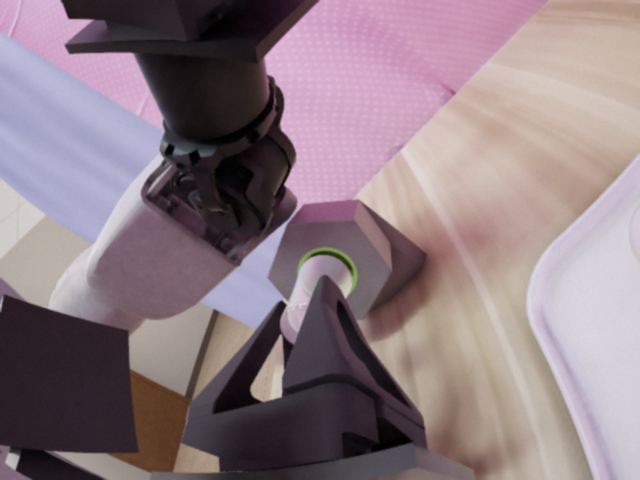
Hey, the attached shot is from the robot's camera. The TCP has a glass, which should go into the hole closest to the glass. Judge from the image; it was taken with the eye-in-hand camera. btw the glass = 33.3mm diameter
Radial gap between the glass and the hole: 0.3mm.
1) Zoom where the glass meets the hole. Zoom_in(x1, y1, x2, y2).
zoom_in(290, 220, 390, 320)
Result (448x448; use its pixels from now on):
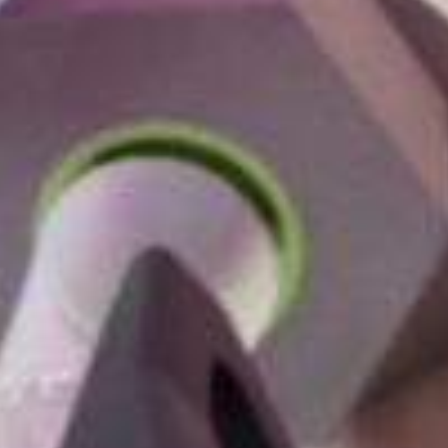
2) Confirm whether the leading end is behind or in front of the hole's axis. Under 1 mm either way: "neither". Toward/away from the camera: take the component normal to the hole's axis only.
neither
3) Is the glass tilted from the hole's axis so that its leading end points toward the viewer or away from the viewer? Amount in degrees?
3° away
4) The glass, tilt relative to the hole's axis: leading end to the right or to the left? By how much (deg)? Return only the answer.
2° right
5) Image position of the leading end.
(156, 270)
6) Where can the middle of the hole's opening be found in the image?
(165, 248)
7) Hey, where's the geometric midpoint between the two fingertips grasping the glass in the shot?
(81, 340)
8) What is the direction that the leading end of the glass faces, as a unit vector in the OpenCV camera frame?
[0.19, -0.31, 0.93]
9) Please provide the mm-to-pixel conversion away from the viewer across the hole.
6.2
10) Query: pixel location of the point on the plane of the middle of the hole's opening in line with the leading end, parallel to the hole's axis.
(165, 245)
